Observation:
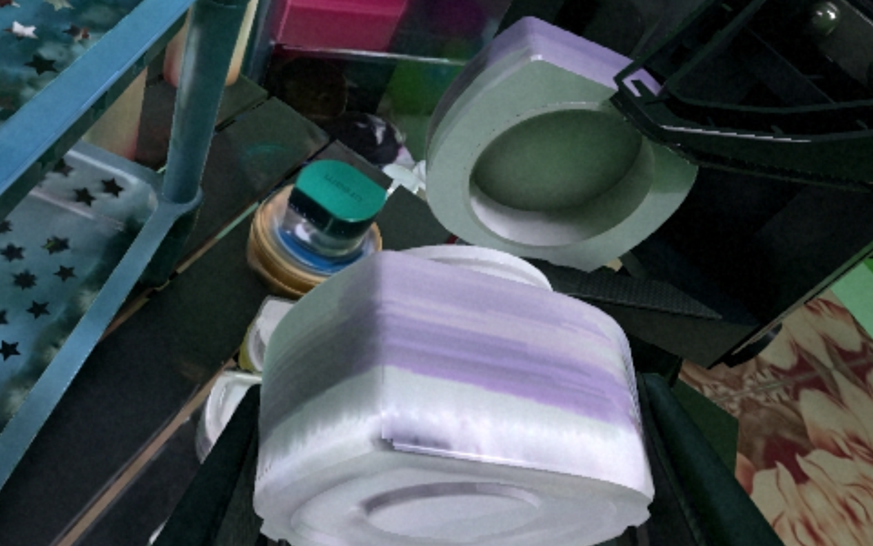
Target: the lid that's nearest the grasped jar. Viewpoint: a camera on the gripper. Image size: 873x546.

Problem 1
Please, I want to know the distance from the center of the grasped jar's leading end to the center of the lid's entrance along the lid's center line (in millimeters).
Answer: 37 mm
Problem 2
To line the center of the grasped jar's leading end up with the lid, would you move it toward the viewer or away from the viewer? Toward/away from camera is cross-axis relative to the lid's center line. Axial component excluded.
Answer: away
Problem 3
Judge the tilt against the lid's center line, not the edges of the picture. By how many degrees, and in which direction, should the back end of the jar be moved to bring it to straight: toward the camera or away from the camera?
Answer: 6°, toward the camera
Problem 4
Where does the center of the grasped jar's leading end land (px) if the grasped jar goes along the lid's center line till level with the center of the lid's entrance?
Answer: [436, 160]
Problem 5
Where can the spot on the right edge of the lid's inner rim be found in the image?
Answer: [656, 171]
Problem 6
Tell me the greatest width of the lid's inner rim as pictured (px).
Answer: 189 px
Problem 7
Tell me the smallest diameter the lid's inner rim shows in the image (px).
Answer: 133 px
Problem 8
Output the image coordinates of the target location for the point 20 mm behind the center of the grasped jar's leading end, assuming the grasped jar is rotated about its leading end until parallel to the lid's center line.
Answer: [448, 422]
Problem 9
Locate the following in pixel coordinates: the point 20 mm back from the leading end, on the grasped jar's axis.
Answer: [449, 428]
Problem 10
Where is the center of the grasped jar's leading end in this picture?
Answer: [443, 309]
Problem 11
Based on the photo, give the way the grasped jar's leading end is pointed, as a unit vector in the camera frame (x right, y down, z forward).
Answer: [-0.02, -0.81, 0.59]
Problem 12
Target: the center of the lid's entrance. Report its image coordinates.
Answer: [560, 184]
